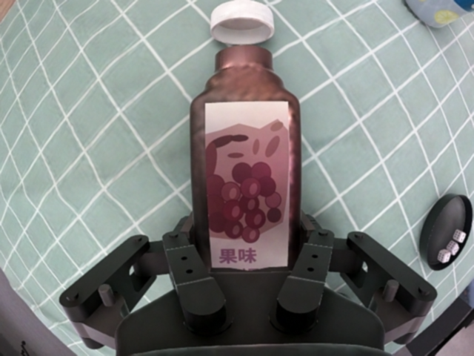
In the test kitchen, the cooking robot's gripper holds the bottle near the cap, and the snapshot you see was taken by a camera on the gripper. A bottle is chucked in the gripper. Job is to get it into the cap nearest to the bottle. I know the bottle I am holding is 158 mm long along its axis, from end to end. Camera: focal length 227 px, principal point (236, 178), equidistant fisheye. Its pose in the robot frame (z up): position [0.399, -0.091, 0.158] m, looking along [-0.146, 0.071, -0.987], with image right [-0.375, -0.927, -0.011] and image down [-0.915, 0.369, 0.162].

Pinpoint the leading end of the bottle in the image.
(243, 57)
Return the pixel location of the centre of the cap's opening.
(242, 32)
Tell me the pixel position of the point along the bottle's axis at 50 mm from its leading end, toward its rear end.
(246, 135)
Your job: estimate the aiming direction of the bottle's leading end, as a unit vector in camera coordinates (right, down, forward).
[-0.03, -1.00, -0.08]
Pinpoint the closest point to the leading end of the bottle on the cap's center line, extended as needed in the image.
(243, 57)
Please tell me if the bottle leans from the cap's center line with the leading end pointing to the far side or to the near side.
far side
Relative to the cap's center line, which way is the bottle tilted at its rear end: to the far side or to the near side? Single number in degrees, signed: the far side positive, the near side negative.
-5
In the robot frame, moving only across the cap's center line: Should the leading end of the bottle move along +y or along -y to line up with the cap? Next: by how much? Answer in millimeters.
+y, 0.3 mm
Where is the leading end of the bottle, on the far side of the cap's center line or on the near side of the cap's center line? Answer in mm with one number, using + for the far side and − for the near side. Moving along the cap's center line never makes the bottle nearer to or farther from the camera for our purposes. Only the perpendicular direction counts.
+0.1
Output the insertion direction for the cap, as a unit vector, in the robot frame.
[0.93, -0.36, 0.00]
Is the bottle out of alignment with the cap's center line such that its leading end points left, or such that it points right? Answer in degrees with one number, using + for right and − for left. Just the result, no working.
-1
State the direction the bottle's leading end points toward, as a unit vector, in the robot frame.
[0.93, -0.35, -0.08]
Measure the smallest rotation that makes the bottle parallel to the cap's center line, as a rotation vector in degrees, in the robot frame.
[-2, -4, -1]
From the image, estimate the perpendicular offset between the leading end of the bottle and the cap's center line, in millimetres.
0.4 mm
